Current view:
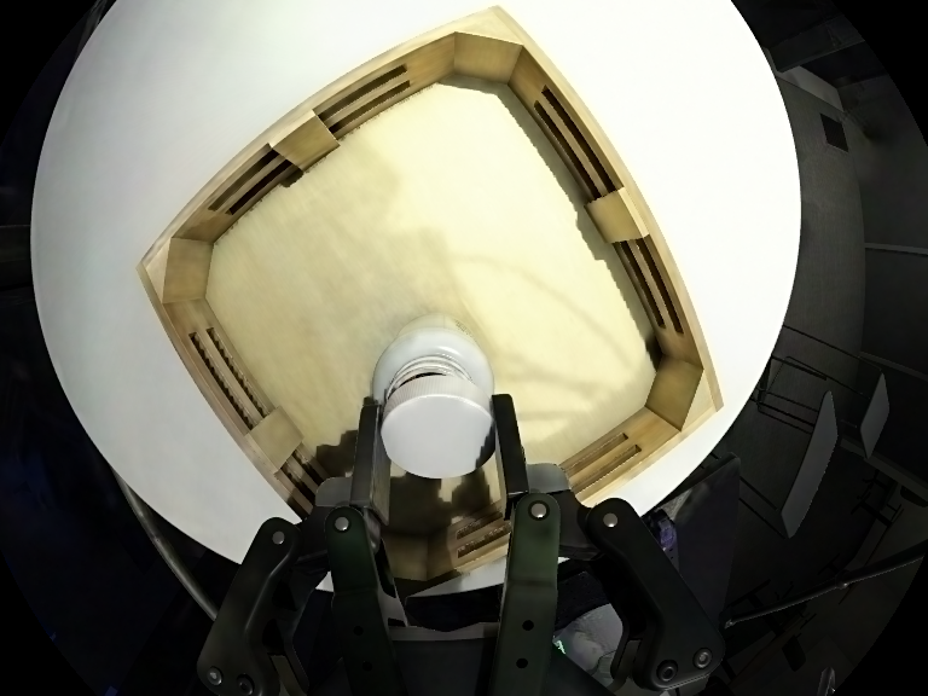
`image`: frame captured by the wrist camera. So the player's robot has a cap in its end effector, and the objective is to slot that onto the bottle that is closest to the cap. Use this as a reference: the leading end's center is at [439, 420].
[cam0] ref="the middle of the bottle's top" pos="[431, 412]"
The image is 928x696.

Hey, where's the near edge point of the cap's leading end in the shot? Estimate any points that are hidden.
[442, 374]

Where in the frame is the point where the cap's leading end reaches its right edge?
[494, 422]

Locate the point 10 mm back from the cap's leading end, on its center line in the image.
[439, 440]

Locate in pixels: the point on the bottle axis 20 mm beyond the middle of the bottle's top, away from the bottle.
[429, 434]

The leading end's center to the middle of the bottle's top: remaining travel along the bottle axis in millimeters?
8.0 mm

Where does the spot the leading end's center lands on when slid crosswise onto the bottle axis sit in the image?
[430, 420]

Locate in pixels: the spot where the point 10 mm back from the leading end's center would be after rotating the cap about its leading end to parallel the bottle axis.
[439, 432]

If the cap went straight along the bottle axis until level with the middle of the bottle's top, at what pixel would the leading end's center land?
[439, 412]

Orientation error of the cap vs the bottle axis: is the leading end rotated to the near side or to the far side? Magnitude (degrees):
Near side, 18 deg

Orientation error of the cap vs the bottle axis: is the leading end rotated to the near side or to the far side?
Near side

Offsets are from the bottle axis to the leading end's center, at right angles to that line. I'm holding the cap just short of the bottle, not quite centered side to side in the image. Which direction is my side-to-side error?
Rightward.
